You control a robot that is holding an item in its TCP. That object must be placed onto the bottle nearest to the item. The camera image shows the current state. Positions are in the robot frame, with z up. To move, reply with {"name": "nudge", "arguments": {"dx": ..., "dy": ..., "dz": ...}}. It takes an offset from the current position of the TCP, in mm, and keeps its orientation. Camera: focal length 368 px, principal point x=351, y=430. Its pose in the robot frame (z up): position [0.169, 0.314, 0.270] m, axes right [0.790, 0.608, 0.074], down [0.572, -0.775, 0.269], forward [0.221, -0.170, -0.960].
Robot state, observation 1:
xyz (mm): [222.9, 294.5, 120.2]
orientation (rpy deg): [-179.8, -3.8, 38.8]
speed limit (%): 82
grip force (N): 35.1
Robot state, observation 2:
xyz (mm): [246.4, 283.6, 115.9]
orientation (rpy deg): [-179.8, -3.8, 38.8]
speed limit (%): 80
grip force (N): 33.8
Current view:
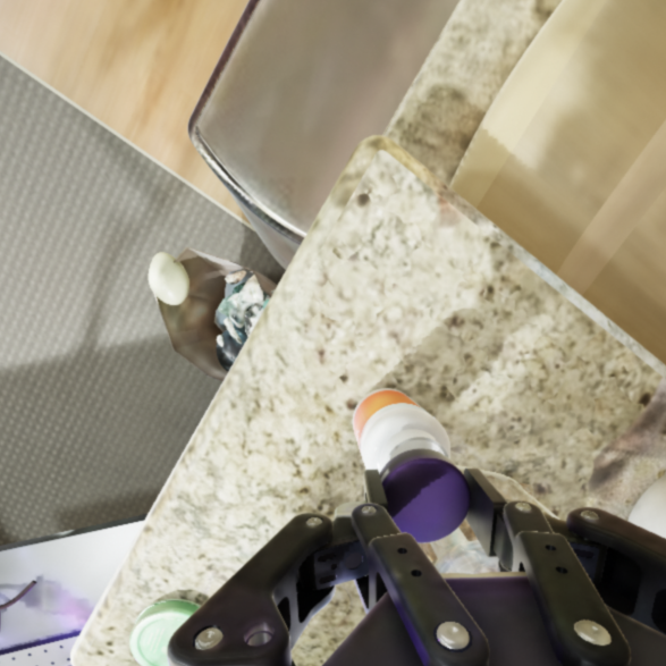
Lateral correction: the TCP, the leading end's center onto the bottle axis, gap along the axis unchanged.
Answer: {"name": "nudge", "arguments": {"dx": 2.1, "dy": 4.5, "dz": 0.0}}

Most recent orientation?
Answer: [-179.8, -3.8, 38.8]
